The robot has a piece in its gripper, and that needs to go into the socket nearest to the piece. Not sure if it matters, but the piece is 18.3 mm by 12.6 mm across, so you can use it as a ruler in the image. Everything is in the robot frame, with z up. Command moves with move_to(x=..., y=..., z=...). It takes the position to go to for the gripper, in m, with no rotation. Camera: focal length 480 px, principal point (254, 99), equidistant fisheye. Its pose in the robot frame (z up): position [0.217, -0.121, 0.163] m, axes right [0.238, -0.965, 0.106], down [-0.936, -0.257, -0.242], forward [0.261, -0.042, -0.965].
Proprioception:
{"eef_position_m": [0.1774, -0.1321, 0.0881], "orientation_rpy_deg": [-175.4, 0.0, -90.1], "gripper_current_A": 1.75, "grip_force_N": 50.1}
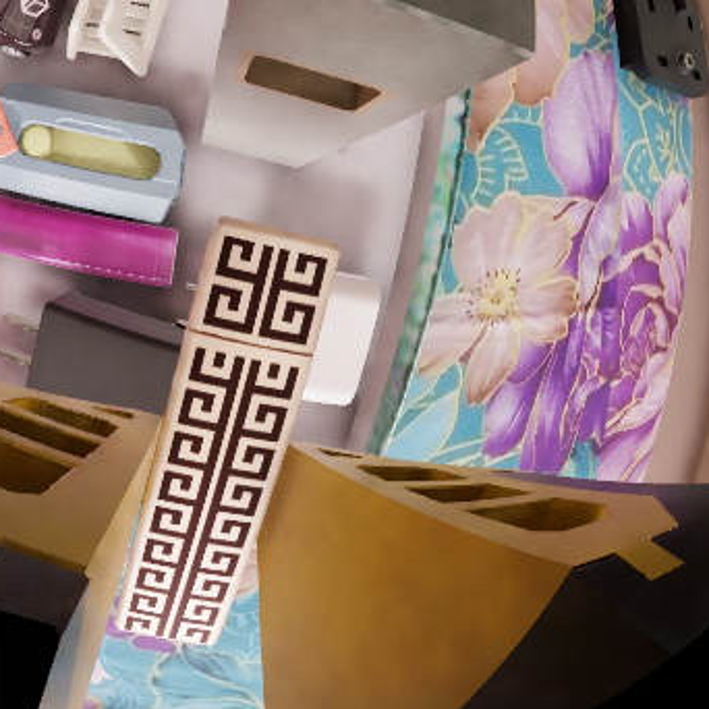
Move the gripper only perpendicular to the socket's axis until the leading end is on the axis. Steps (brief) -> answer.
Now at [0.1774, -0.1321, 0.0881]
Move by [0.0000, -0.0005, -0.0038]
x: 0.1774 + 0.0000 = 0.1774
y: -0.1321 - 0.0005 = -0.1326
z: 0.0881 - 0.0038 = 0.0843
Answer: move_to(x=0.1774, y=-0.1326, z=0.0843)
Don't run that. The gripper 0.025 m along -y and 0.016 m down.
move_to(x=0.1774, y=-0.1571, z=0.0721)
